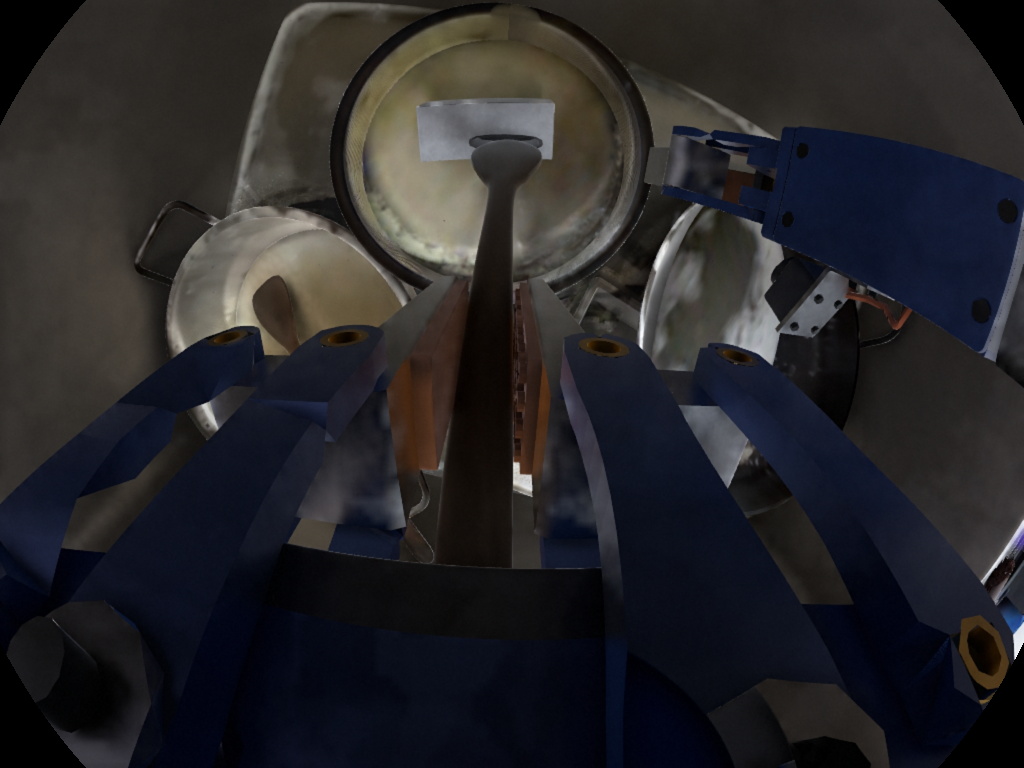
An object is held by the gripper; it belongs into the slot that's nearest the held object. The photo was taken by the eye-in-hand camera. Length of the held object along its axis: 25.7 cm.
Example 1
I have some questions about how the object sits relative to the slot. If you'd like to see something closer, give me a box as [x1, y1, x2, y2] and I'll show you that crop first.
[430, 90, 590, 250]
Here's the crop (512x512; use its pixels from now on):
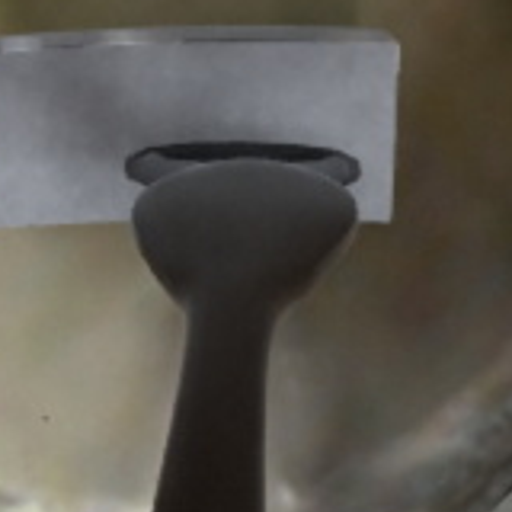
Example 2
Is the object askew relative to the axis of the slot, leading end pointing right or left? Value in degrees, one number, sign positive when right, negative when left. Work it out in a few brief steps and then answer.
Leading end at (250, 168)
50 mm back along its center line: (242, 254)
If it were straight, that would be at (246, 228)
The difference has a component of 4.2 px left
At about 6.56 px/mm, that's 4.2 / 6.56 = 0.6 mm
Its back end leans asin(0.6 / 50) = 1° that way, so its leading end points right
Answer: 1
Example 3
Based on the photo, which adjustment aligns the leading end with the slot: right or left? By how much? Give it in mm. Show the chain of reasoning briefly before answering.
Leading end at (250, 168), slot at (242, 167)
Gap along the axis ≈ 0.2 mm
Pushed straight in, it lands at (250, 168)
Its miss has a component of 8.4 px right
Scale that way ≈ 5.36 px/mm
Offset = 8.4 / 5.36 = 1.6 mm
Answer: 1.6 mm left
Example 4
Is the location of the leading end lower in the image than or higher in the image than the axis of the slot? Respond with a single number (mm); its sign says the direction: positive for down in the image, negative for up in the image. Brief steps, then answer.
Leading end at (250, 168), slot at (242, 167)
Gap along the axis ≈ 0.2 mm
Pushed straight in, it lands at (250, 168)
Its miss has a component of 0.7 px down in the image
Scale that way ≈ 4.94 px/mm
Offset = 0.7 / 4.94 = 0.1 mm
Answer: 0.1
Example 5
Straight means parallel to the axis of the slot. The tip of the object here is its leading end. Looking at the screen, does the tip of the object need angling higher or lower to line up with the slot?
Lower
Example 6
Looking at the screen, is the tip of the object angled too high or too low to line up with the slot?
Too high
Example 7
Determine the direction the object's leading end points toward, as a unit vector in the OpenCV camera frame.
[0.02, -0.78, 0.63]
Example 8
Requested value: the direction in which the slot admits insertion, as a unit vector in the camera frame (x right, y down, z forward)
[0.00, -0.72, 0.69]
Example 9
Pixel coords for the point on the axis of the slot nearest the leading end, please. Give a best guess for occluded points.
(242, 167)
